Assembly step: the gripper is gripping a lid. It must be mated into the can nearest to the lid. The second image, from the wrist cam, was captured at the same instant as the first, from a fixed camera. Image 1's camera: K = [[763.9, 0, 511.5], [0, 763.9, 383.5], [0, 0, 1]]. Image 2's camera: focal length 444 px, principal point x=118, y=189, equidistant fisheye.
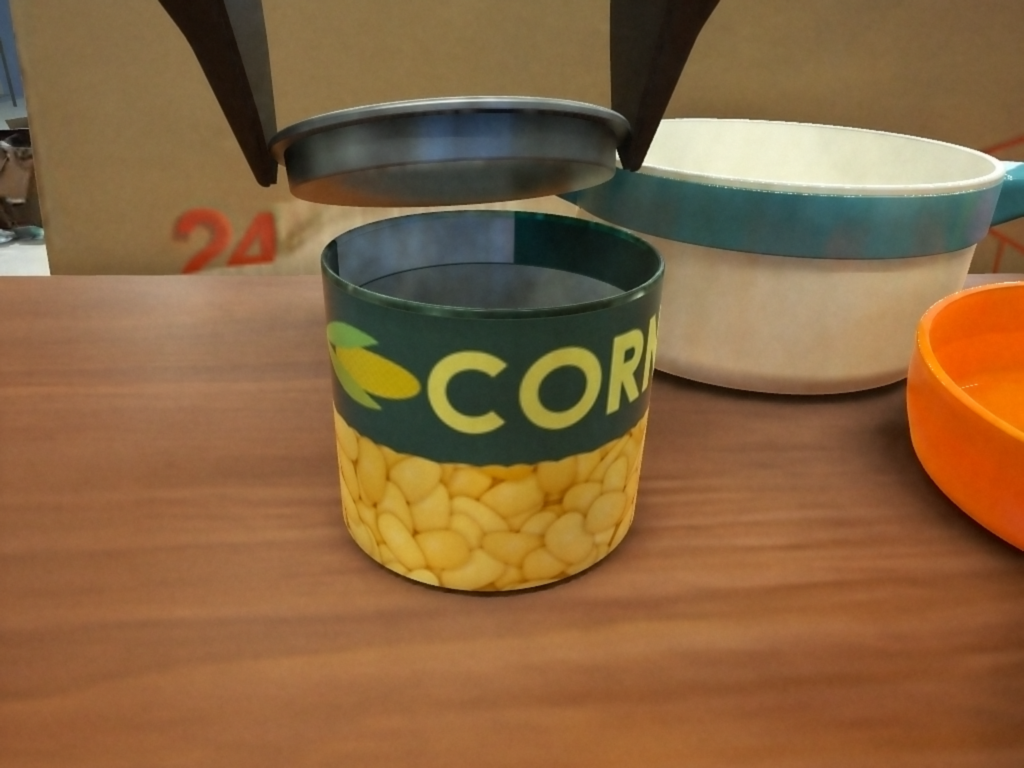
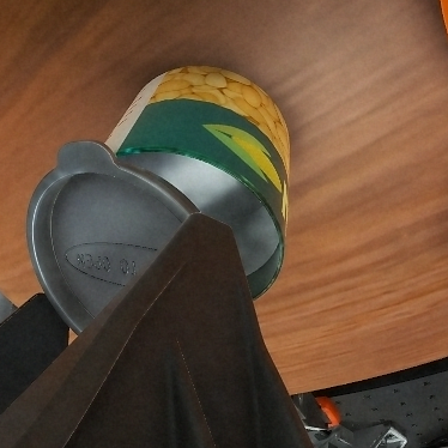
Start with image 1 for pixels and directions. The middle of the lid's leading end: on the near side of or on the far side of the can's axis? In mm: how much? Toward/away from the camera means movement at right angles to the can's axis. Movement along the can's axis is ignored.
5.2 mm to the far side

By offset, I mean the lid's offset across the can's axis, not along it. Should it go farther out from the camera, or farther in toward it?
Farther in toward the camera, 5.2 mm.

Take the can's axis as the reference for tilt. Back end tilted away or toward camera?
away

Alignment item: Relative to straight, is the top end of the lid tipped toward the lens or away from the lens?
The top end is tipped 19° away from the lens.

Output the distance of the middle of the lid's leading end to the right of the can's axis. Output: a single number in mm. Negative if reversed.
-7.2

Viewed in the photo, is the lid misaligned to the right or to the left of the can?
Left
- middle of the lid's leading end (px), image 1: x=455, y=188
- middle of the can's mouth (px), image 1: x=493, y=250
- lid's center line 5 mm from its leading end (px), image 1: x=453, y=160
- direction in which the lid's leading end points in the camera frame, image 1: [0.07, 0.99, 0.13]
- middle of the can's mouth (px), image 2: x=172, y=244
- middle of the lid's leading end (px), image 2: x=131, y=264
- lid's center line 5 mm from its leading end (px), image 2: x=121, y=273
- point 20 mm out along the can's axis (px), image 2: x=152, y=297
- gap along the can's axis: 10.4 mm
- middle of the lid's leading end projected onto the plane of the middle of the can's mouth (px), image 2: x=143, y=239
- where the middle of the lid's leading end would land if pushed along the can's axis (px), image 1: x=456, y=242

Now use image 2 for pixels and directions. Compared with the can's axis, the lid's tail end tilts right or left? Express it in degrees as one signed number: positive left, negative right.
18

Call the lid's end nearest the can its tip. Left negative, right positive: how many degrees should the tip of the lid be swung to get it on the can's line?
-18°
